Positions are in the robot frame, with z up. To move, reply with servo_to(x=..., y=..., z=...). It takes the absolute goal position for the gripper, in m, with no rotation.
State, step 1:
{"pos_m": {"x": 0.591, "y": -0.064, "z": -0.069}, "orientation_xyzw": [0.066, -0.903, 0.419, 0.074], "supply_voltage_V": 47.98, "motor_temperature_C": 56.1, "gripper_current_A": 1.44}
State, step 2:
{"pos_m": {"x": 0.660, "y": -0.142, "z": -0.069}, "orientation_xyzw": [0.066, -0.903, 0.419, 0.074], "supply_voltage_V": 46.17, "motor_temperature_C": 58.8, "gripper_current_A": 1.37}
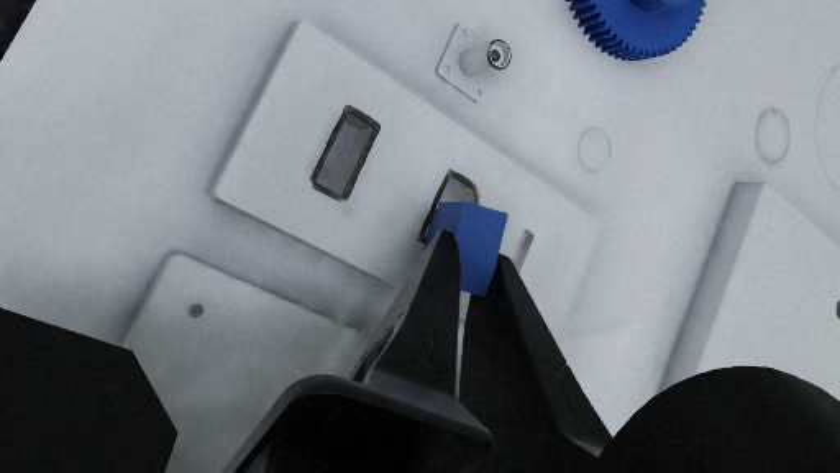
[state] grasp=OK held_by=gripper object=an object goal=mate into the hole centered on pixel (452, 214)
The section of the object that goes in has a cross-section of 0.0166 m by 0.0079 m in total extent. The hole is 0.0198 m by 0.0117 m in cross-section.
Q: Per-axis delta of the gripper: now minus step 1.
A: {"x": 0.069, "y": -0.078, "z": 0.000}

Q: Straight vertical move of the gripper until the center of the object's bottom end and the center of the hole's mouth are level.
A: servo_to(x=0.660, y=-0.142, z=-0.073)
